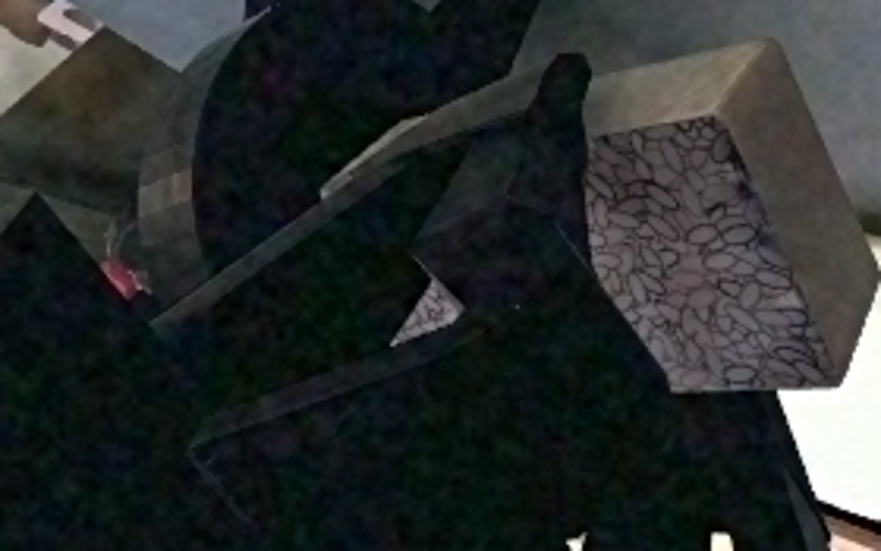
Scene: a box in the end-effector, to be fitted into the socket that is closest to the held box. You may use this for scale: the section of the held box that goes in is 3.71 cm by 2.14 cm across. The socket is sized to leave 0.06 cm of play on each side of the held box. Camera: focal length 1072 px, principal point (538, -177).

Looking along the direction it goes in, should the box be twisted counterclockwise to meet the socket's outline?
Yes.
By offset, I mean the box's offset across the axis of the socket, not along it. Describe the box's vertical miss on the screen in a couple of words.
Too far down
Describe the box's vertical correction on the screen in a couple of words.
Move it up
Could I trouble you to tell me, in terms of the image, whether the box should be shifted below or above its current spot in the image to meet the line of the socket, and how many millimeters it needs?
Above, 13.1 mm
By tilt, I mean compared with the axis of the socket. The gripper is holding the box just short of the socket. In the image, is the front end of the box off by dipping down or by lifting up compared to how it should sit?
up
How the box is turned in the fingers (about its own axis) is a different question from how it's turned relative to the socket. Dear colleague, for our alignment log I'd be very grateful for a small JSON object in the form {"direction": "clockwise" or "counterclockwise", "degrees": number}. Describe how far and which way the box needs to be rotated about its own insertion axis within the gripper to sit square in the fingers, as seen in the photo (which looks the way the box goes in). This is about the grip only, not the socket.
{"direction": "counterclockwise", "degrees": 14.0}
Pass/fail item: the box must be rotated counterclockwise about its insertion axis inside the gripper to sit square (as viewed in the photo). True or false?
True
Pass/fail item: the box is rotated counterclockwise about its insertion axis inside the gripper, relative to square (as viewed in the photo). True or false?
False
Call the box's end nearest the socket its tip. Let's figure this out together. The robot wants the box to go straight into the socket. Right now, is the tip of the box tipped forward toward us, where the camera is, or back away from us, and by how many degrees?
Forward toward us, 5.5 degrees.
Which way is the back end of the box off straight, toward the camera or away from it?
Away from the camera, by 5.5°.
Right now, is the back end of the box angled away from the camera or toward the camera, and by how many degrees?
Away from the camera, 5.5 degrees
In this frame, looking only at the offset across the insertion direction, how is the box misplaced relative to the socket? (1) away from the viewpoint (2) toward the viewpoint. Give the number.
2
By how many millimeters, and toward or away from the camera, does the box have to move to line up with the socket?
4.8 mm away from the camera.
